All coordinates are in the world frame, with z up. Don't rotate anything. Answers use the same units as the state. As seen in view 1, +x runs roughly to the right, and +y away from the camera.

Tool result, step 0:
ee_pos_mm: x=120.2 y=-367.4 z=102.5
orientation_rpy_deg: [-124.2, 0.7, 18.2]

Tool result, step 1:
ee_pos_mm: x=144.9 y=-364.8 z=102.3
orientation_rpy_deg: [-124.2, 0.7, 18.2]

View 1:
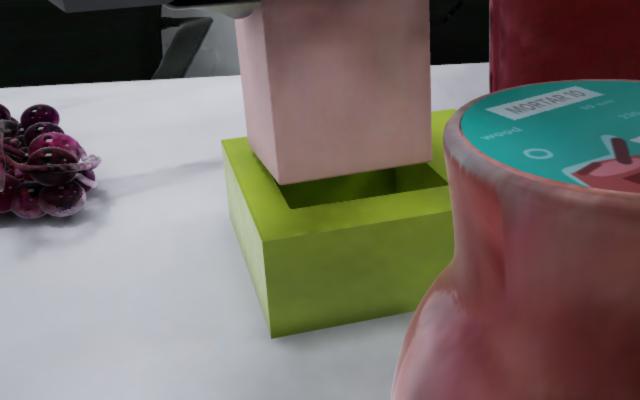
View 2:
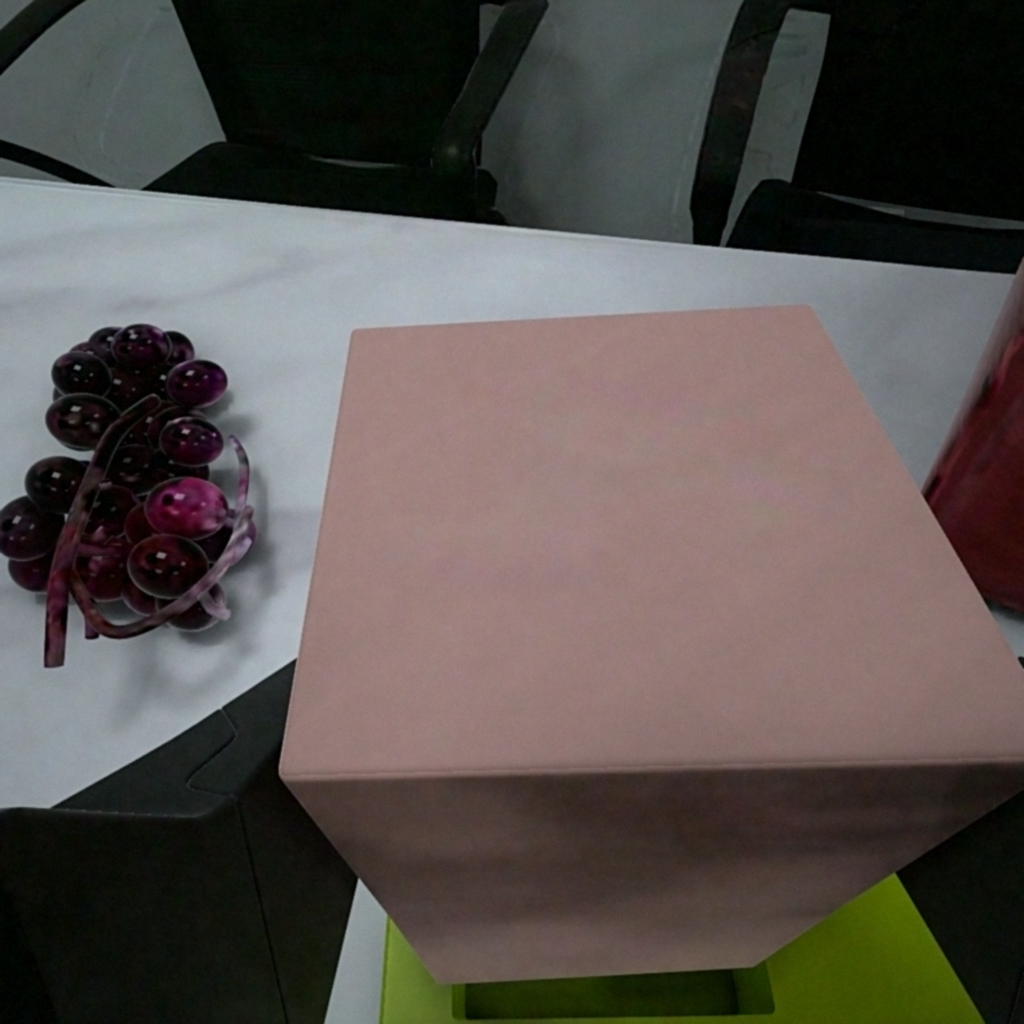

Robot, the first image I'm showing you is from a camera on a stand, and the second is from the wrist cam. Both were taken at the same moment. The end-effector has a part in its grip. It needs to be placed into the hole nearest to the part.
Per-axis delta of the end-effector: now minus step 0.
x=24.7 y=2.6 z=-0.2

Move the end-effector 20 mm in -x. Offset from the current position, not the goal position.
x=-20.0 y=0.0 z=0.0

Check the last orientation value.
[-124.2, 0.7, 18.2]

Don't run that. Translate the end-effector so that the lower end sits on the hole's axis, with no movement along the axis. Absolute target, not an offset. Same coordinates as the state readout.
x=150.2 y=-368.6 z=102.3
